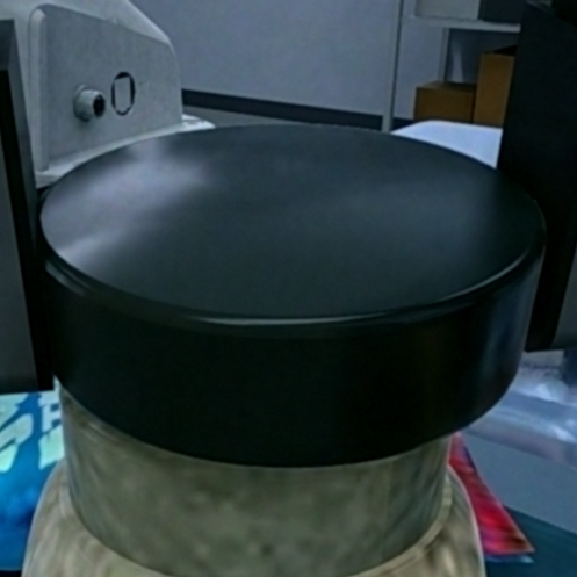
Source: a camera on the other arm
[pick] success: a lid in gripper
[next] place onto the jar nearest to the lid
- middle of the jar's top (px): (256, 372)
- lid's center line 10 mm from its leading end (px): (283, 261)
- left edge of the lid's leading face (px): (51, 329)
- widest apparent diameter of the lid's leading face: 471 px
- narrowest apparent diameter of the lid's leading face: 236 px
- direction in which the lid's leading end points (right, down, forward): [0.01, 0.78, 0.63]
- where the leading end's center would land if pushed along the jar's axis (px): (279, 384)

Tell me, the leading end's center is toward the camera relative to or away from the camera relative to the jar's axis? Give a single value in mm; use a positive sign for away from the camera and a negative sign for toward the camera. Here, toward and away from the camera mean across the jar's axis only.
-4

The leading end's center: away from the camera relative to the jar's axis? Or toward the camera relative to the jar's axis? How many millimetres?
4 mm toward

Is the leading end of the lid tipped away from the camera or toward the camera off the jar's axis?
away

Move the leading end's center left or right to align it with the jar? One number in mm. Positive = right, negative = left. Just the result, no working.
-3

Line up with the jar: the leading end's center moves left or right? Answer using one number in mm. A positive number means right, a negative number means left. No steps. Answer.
-3

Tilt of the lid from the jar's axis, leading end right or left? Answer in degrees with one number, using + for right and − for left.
0

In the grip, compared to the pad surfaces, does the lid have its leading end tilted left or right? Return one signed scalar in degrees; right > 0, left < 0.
0
